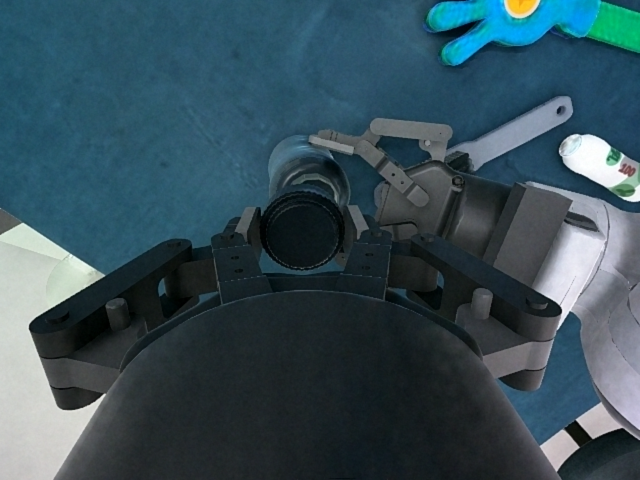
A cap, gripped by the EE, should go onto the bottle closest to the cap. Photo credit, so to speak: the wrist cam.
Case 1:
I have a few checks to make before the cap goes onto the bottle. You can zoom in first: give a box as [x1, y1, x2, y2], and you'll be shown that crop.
[230, 100, 420, 290]
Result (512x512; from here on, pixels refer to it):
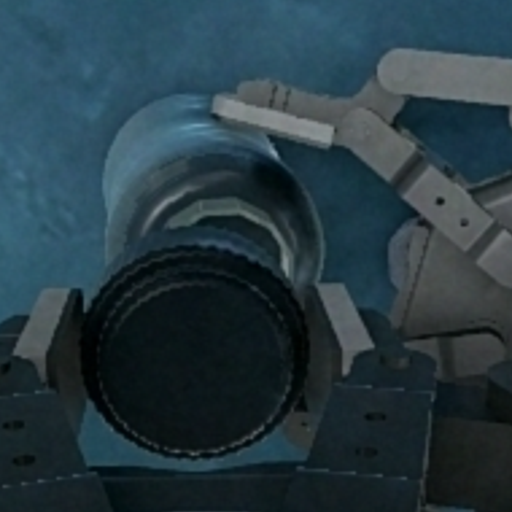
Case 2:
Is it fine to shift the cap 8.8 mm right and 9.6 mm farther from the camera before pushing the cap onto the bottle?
No. Tilt the cap's rear end 4° right, pivoting on its leading end. Then make that move, and push it straight on.
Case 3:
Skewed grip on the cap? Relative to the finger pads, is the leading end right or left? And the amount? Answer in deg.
0°
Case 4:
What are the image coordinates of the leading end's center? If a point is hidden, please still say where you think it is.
(194, 330)
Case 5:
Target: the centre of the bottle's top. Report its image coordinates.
(223, 279)
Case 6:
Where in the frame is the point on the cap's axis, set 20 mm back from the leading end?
(194, 369)
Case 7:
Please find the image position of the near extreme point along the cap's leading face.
(167, 226)
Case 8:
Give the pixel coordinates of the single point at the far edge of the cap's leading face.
(219, 425)
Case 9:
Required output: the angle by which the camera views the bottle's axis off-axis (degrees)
18°
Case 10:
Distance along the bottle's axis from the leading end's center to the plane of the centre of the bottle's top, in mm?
56.8 mm
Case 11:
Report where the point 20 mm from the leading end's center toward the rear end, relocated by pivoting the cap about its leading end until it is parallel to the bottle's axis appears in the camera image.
(201, 369)
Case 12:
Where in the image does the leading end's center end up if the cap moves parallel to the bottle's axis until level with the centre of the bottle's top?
(179, 251)
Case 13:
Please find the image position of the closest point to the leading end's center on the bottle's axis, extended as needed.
(249, 363)
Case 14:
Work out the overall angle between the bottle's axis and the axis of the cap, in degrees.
4°
